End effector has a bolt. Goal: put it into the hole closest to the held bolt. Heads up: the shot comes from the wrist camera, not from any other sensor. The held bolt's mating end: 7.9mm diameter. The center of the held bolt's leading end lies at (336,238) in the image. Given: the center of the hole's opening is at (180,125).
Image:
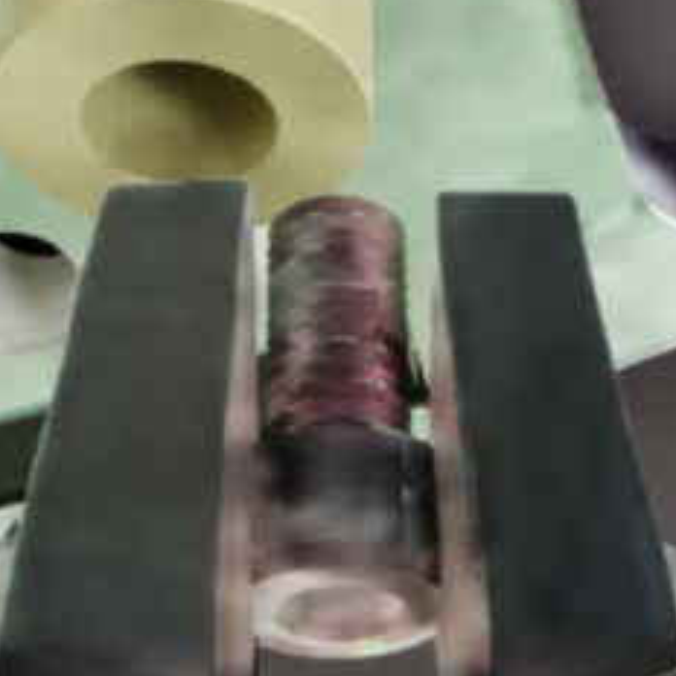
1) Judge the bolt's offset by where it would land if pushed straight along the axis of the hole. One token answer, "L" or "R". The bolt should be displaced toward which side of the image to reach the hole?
L
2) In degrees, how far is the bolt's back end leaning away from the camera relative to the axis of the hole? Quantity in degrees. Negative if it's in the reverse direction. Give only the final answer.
-2
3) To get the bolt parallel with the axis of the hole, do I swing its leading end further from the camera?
No
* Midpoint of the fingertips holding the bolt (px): (333,343)
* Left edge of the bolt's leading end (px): (267,235)
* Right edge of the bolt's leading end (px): (405,240)
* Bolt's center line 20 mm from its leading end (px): (339,550)
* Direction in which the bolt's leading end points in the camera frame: [-0.03, -0.85, 0.53]
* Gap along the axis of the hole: 8 mm
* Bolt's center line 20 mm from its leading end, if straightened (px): (337,557)
